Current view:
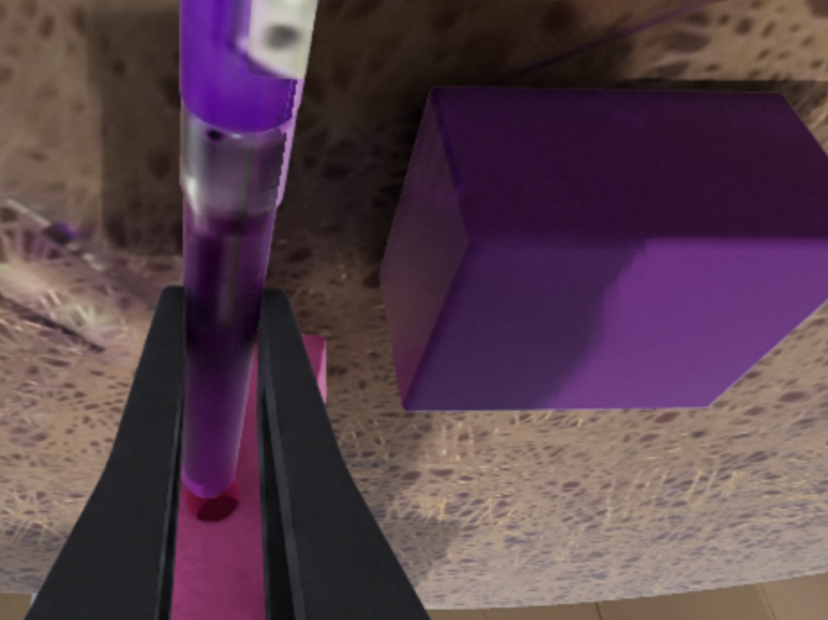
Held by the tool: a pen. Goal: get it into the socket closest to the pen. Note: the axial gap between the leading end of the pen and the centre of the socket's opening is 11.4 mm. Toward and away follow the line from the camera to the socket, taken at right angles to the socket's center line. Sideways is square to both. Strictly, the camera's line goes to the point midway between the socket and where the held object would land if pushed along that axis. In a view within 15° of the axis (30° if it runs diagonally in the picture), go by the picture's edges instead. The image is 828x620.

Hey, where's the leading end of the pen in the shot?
(207, 477)
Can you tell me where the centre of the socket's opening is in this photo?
(212, 495)
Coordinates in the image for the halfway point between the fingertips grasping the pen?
(223, 301)
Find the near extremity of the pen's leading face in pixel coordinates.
(214, 499)
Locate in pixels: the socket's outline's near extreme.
(221, 520)
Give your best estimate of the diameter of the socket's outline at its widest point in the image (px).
57 px
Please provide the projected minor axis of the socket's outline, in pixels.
51 px
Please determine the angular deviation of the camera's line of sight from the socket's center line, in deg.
24 deg
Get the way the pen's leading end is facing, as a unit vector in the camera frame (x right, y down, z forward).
[-0.10, 0.56, 0.82]
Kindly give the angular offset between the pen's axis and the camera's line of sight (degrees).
24 deg
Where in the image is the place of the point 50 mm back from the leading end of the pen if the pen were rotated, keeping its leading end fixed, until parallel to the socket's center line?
(170, 370)
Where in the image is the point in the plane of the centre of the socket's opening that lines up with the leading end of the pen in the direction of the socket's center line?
(213, 495)
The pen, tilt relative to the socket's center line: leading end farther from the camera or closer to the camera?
Farther
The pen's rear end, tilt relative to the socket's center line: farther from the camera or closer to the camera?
Closer
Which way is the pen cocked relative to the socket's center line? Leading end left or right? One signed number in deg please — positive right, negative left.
-9
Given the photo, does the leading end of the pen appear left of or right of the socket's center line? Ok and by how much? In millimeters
Right, 0.3 mm
